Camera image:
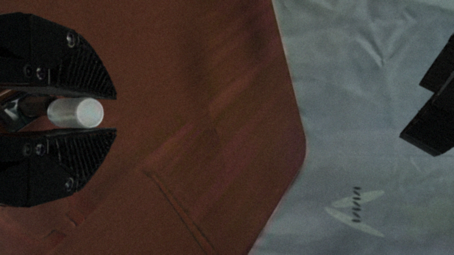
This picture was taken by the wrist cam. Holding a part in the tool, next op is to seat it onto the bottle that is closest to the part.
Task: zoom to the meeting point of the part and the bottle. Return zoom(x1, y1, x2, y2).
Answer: zoom(10, 60, 120, 170)
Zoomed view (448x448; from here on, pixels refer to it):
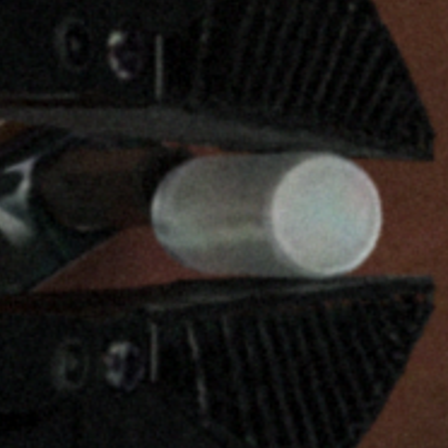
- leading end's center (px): (212, 214)
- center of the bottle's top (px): (172, 186)
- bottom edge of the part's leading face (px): (215, 273)
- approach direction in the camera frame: [-0.81, -0.02, 0.59]
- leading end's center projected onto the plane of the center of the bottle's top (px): (158, 214)
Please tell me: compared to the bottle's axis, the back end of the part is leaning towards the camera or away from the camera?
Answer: towards
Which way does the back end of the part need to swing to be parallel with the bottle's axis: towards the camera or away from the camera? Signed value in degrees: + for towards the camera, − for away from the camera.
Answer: -3
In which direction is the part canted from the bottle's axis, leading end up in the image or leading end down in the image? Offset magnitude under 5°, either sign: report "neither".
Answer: neither
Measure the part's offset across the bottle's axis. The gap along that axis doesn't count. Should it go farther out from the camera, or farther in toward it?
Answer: Farther out from the camera, 2.2 mm.
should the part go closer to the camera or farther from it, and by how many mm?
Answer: farther from the camera, 2.2 mm
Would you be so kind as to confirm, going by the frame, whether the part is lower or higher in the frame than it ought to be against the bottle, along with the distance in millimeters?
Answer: Lower, 4.1 mm
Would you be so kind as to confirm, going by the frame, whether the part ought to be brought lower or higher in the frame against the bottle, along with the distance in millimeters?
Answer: Higher, 4.1 mm
